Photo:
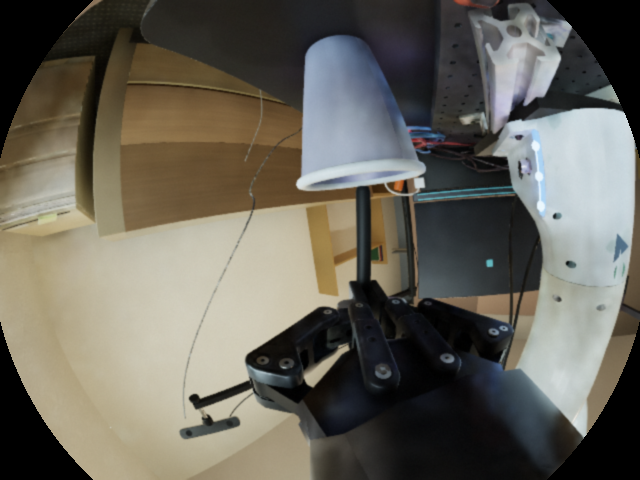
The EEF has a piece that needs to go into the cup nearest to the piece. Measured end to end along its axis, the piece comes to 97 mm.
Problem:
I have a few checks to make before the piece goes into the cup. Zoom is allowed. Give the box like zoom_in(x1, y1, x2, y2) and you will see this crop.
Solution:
zoom_in(220, 90, 460, 330)
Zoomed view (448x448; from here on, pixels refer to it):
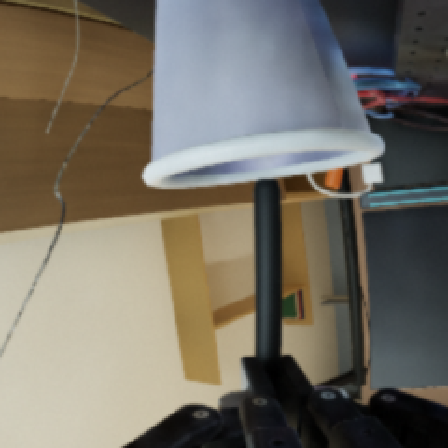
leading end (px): (266, 180)
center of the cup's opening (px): (265, 170)
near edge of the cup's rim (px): (262, 156)
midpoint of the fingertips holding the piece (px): (265, 377)
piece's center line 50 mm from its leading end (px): (268, 309)
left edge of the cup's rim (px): (160, 186)
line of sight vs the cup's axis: 84 degrees
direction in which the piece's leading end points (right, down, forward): [-0.02, -1.00, -0.08]
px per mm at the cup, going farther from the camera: 0.3
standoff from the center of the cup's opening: 3.2 mm
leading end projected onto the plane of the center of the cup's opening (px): (265, 172)

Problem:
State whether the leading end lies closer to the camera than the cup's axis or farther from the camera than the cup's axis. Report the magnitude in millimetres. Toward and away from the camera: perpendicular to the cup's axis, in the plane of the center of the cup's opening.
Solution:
Unclear from this view: probably between 7.0 mm closer and 22.0 mm farther. I'd look again from closer, or from another side.
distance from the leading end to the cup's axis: 8.0 mm
